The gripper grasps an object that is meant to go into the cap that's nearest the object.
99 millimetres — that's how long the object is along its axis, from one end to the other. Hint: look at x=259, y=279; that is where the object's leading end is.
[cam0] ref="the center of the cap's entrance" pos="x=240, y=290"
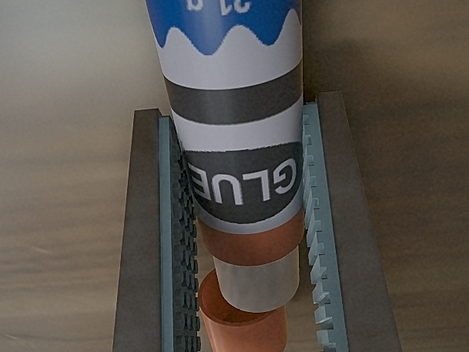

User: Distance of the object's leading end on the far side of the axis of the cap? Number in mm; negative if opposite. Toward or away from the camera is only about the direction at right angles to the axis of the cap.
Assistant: -2.5
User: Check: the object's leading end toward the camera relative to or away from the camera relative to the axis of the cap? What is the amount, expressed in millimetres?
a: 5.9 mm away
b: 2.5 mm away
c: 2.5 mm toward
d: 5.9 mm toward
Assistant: c
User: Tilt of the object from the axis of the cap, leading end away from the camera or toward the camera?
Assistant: away
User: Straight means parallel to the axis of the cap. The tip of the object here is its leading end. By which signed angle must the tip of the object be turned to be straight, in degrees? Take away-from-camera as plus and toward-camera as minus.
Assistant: -1.6°
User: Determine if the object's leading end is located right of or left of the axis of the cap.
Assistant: right
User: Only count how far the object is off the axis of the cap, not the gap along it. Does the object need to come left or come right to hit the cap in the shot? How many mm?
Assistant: Left, 5.8 mm
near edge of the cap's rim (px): x=245, y=321
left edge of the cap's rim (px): x=201, y=296
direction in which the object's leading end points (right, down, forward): [0.09, 0.74, 0.66]
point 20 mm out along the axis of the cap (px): x=231, y=241
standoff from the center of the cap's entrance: 5.8 mm
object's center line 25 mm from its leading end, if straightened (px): x=249, y=212
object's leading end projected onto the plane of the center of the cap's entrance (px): x=261, y=293
